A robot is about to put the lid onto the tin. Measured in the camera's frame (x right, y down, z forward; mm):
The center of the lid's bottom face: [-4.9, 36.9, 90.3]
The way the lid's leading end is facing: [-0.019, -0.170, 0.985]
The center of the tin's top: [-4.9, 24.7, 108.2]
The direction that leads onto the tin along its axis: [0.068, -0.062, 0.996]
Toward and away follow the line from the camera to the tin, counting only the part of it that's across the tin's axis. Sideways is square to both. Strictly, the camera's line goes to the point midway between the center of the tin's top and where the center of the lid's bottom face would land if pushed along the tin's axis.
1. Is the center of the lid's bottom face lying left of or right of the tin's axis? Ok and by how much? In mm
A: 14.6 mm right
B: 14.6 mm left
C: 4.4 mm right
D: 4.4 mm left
C

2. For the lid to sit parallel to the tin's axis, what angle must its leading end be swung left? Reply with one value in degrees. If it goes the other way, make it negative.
-6.6

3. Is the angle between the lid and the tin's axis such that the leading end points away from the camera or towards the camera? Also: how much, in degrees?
Towards, 4.5 degrees

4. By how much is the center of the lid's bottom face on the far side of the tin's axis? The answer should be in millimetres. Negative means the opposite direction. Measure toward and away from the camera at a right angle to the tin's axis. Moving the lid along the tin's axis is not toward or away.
10.2
